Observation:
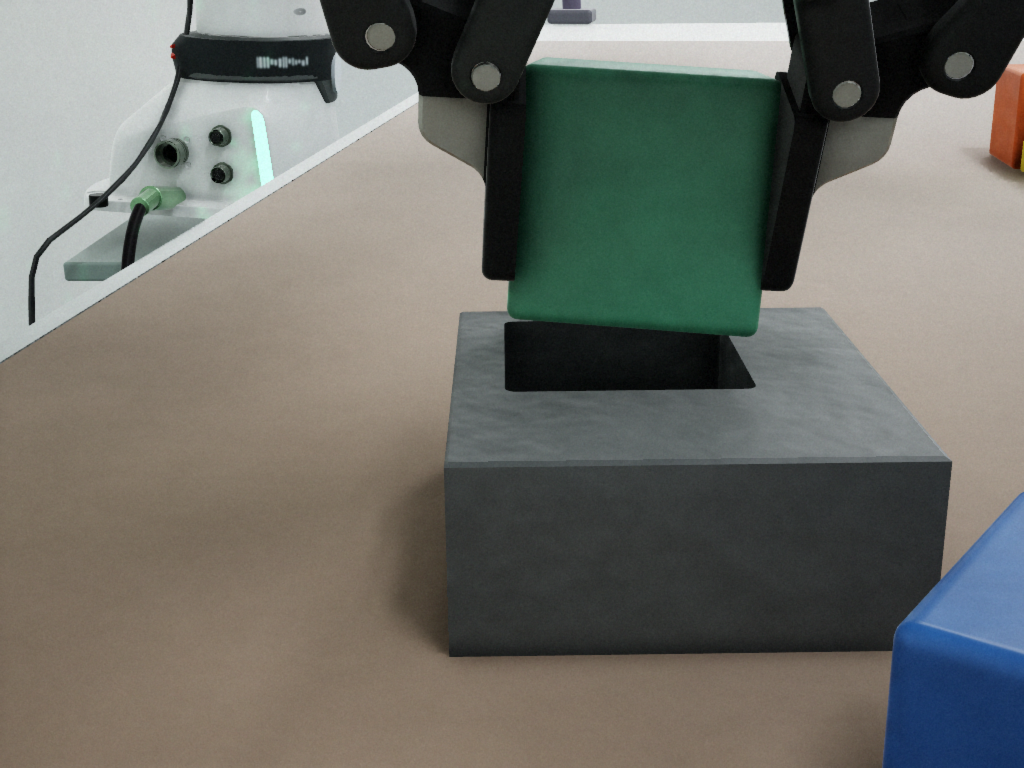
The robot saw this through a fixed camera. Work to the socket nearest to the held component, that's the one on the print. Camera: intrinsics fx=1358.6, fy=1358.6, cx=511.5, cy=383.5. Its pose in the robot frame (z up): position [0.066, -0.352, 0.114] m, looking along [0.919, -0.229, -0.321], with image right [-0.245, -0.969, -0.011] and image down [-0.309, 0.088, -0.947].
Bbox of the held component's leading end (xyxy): [505, 275, 757, 340]
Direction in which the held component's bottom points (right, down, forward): [-0.06, 0.96, 0.26]
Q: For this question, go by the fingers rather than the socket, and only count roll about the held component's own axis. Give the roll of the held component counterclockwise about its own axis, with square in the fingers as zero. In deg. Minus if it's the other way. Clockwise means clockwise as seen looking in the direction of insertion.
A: -6
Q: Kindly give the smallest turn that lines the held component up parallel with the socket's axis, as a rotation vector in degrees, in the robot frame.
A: [-5, -2, 0]
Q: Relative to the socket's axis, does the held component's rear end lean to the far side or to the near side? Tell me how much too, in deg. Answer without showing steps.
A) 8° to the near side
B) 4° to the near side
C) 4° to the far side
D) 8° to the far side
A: C
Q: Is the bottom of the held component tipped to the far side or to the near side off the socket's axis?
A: Near side
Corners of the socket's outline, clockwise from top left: x=504, y=321, x=719, y=318, x=757, y=388, x=504, y=391
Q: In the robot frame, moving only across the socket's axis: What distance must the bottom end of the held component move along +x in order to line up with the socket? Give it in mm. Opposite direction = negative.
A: 0.0
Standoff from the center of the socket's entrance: 10.5 mm
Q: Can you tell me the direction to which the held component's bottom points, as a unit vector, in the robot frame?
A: [-0.04, 0.08, -1.00]
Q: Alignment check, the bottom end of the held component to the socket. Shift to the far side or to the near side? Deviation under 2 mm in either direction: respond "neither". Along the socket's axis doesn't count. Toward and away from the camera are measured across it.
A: neither
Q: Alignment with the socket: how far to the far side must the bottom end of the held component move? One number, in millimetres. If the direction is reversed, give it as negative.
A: -0.6
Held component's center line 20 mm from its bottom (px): x=638, y=212
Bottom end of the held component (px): x=630, y=304
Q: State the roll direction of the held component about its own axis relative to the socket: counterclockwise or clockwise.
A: Clockwise
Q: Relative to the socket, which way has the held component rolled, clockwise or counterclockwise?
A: Clockwise
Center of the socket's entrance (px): x=620, y=352
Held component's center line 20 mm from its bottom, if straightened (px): x=632, y=212
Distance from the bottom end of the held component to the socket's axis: 2.1 mm
